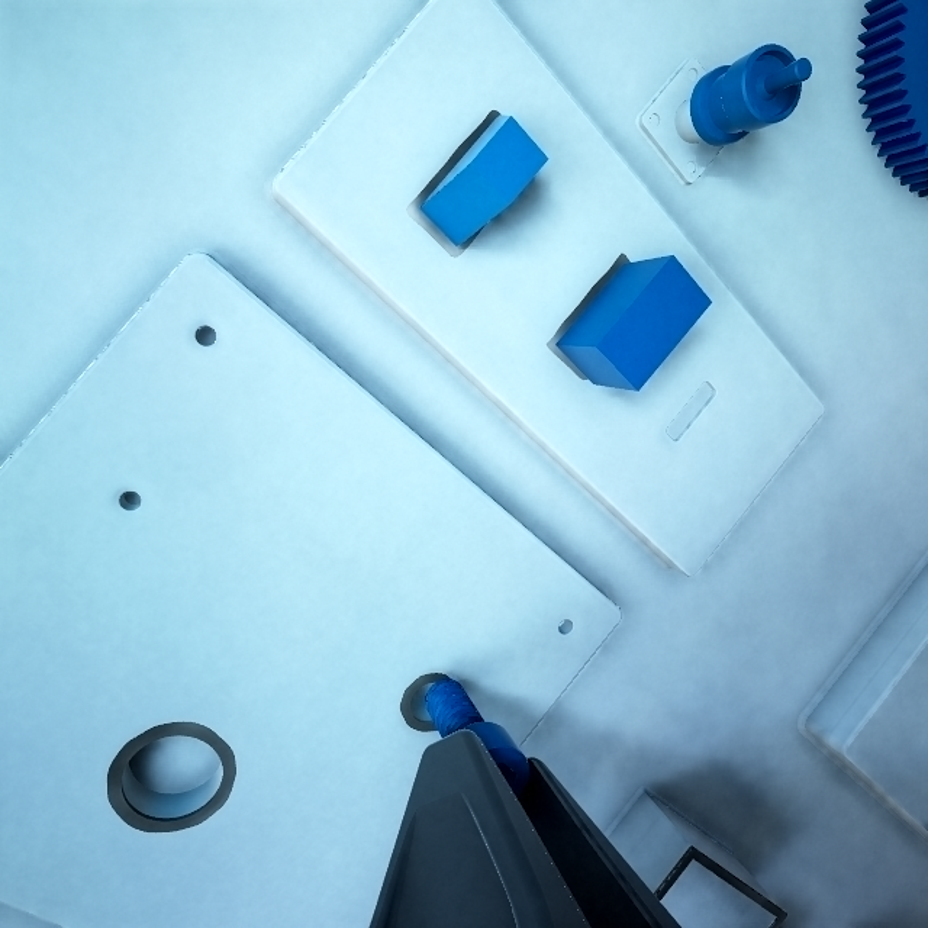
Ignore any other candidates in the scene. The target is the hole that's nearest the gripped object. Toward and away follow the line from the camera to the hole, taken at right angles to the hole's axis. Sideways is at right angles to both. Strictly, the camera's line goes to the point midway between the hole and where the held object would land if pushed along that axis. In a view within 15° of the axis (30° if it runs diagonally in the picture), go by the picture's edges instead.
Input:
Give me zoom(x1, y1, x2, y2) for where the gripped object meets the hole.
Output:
zoom(370, 610, 520, 760)
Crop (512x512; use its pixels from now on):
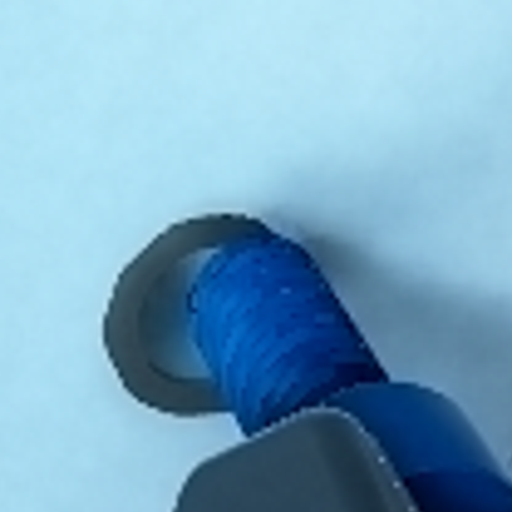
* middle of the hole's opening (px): (208, 317)
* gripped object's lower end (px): (250, 294)
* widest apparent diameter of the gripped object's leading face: 143 px
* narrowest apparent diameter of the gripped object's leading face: 119 px
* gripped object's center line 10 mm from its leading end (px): (305, 387)
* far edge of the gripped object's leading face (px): (278, 348)
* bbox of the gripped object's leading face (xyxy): [184, 228, 315, 359]
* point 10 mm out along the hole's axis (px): (255, 410)
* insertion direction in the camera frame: [-0.30, -0.18, 0.94]
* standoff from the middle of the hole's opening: 4.8 mm
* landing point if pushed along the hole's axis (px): (228, 253)
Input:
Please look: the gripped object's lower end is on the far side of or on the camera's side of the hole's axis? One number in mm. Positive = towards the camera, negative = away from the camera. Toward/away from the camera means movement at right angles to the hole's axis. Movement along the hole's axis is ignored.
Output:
3.0
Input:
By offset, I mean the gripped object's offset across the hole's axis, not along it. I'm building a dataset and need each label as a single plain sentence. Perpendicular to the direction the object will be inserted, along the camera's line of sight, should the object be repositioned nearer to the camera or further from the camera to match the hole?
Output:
It should be repositioned further from the camera.
